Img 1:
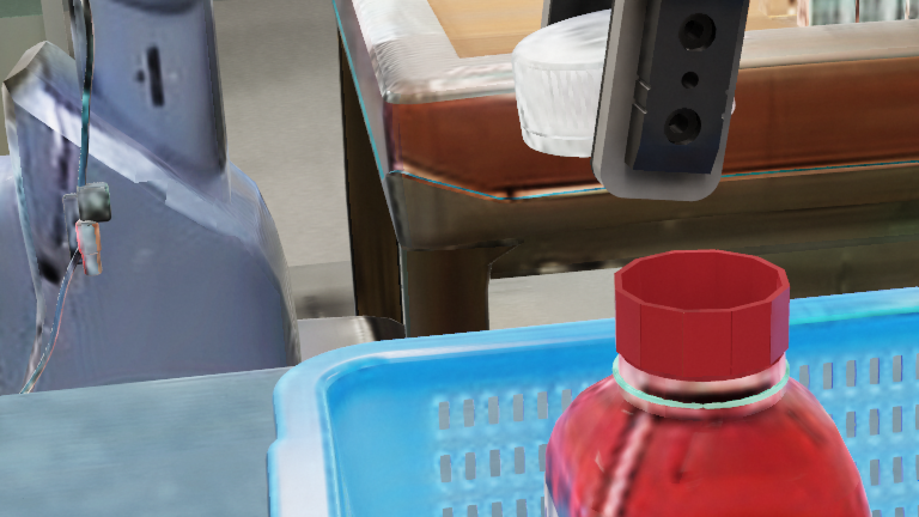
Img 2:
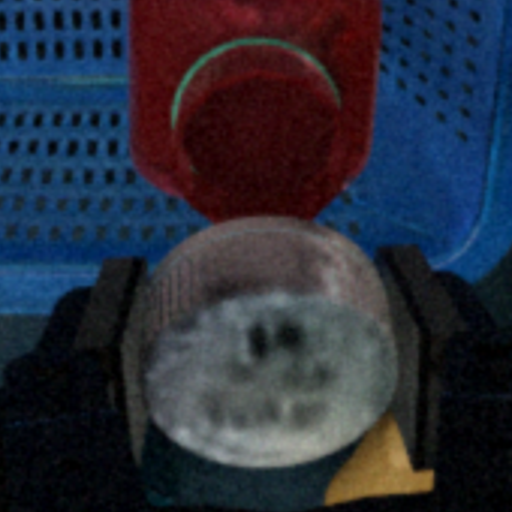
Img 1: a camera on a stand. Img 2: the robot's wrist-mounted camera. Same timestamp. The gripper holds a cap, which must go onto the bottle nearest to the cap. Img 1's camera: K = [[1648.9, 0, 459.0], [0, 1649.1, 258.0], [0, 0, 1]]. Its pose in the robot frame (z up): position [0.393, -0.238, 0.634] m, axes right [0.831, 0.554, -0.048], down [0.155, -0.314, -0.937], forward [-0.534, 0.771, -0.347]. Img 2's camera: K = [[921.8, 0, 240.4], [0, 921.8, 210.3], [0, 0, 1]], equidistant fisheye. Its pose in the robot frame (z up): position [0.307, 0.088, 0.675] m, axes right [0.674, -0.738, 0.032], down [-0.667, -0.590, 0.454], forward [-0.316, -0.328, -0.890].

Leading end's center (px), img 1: (628, 118)
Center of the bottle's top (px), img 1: (700, 279)
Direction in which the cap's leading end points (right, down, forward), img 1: [0.18, 0.91, 0.37]
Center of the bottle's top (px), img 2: (261, 156)
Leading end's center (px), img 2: (263, 316)
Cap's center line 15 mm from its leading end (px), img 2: (269, 381)
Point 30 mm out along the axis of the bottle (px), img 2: (271, 231)
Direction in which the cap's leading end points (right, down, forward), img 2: [-0.04, -0.57, 0.82]
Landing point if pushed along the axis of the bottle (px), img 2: (254, 221)
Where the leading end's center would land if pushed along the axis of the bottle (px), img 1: (630, 284)

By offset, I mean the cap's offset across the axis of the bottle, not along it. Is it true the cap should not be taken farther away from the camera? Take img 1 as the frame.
No

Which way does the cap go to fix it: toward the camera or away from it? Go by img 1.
Away from the camera, 2 mm.

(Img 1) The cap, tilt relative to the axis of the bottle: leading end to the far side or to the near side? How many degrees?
Far side, 2°

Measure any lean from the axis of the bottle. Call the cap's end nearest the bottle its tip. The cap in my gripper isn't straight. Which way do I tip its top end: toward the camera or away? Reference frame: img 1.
Away from the camera.

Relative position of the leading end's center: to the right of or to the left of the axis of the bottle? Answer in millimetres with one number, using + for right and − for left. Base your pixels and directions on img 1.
-14

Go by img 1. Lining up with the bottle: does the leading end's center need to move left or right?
Right

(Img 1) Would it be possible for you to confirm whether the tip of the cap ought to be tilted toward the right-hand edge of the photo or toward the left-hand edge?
It ought to be tilted toward the left-hand edge.

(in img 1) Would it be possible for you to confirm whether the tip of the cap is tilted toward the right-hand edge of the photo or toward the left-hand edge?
It is tilted toward the right-hand edge.

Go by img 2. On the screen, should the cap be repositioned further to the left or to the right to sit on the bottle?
It should be repositioned further to the right.

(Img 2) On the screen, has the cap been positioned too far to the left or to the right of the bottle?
It has been positioned too far to the left.
